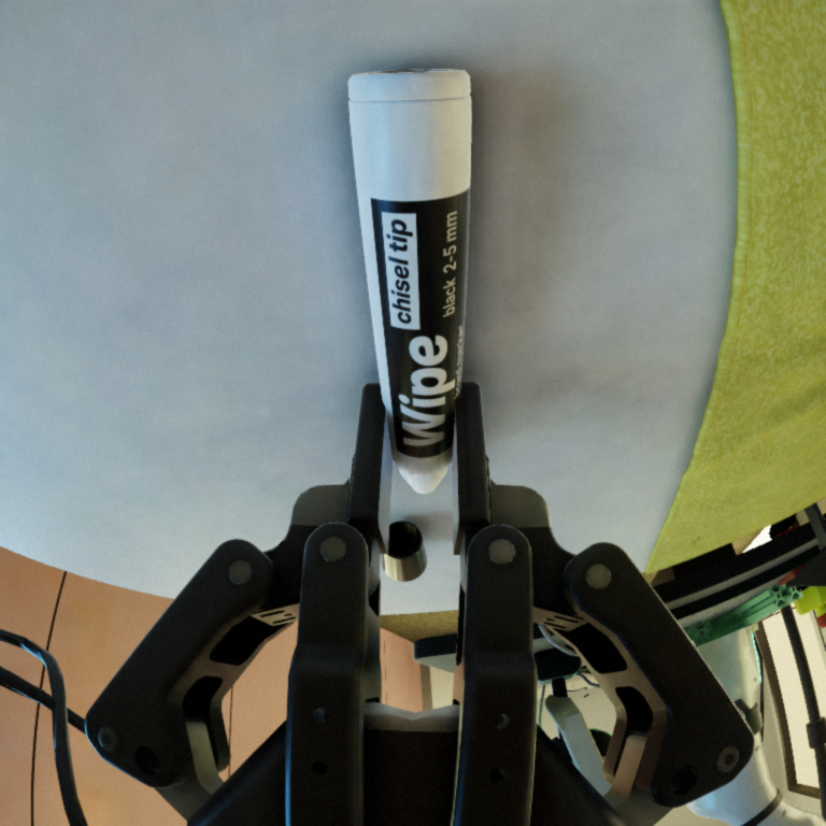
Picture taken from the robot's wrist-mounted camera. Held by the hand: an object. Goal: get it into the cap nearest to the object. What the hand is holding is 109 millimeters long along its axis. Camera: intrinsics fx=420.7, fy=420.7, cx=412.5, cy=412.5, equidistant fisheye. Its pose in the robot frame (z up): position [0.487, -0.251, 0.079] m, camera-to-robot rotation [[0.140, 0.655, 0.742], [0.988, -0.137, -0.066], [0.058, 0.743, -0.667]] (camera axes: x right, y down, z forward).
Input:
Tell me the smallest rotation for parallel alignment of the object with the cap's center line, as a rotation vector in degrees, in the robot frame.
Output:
[0, 0, 0]
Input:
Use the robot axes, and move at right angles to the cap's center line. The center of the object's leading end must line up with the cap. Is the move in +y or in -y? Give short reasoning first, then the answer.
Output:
Move right ≈ -9.0 mm, along [0.11, 0.99, -0.01]
Move away from the camera ≈ -1.3 mm, along [0.00, -0.01, -1.00]
y: -9.0 × 0.99 + -1.3 × -0.01 = -8.9 mm
Answer: -y
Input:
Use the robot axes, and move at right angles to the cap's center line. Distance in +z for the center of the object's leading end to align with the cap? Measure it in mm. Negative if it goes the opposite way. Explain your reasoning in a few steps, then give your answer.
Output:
Move right ≈ -9.0 mm, along [0.11, 0.99, -0.01]
Move away from the camera ≈ -1.3 mm, along [0.00, -0.01, -1.00]
z: -9.0 × -0.01 + -1.3 × -1.0 = 1.4 mm
Answer: 1.4
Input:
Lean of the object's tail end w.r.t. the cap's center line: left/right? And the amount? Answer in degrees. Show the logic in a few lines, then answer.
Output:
Leading end at (423, 482)
50 mm back along its center line: (420, 360)
If it were straight, that would be at (421, 359)
The difference has a component of 1.5 px left
At about 4.56 px/mm, that's 1.5 / 4.56 = 0.3 mm
Its tail end leans asin(0.3 / 50) = 0° that way
Answer: 0°
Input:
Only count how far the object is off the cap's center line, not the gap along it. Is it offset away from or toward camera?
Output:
Away
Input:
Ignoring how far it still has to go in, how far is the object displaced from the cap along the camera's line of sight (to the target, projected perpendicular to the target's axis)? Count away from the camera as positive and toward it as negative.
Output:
+1.3 mm
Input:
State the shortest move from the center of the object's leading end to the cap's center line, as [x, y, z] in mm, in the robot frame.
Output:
[-1.0, -9.0, 1.3]
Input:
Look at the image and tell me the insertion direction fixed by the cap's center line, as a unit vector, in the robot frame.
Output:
[0.99, -0.11, 0.00]
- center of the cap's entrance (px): (401, 539)
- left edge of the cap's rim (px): (382, 540)
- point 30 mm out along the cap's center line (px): (396, 500)
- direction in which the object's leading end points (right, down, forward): [0.04, 0.66, 0.75]
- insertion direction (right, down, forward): [0.03, 0.67, 0.74]
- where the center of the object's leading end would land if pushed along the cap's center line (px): (424, 534)
